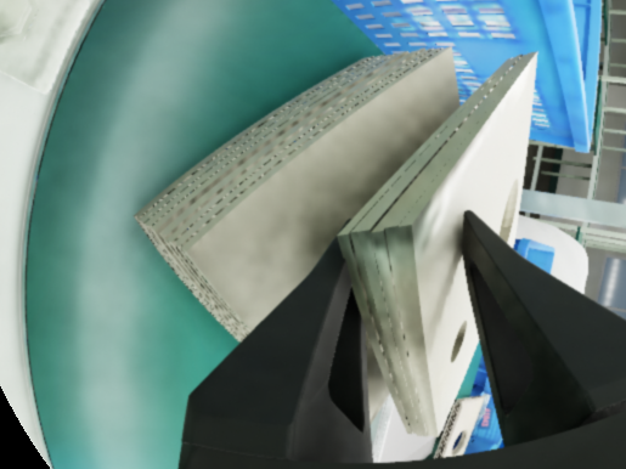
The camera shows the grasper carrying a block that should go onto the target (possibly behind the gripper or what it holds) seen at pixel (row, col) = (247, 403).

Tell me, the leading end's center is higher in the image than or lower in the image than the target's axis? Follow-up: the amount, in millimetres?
higher, 9.2 mm
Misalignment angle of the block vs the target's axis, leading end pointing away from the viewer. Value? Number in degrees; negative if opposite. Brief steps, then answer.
If it were straight, the block would be seen about 68° from end-on
It's seen about 77° from end-on
Its back end leans 77 - 68 = 9° away from the viewer, so its leading end points toward the viewer
=> -9
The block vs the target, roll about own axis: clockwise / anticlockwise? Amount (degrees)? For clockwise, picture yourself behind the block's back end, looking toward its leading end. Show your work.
Across its leading end, its midline runs from (385, 382) to (500, 166)
Matched to the target, that would run from (388, 389) to (500, 157)
So it's rolled about 5° clockwise
=> clockwise, 5°
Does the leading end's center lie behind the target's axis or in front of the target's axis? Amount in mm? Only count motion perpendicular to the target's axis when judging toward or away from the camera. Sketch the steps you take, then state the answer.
Leading end at (460, 244), target at (403, 247)
Gap along the axis ≈ 24.9 mm
Pushed straight on, it lands at (420, 234)
Its miss has a component of 13.2 px away from the viewer
Scale that way ≈ 0.9 px/mm
Offset = 13.2 / 0.9 = 14.7 mm
=> behind, 14.7 mm
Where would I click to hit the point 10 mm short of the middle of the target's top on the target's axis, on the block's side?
(419, 251)
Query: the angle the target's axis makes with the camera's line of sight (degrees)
59°
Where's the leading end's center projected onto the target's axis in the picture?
(445, 258)
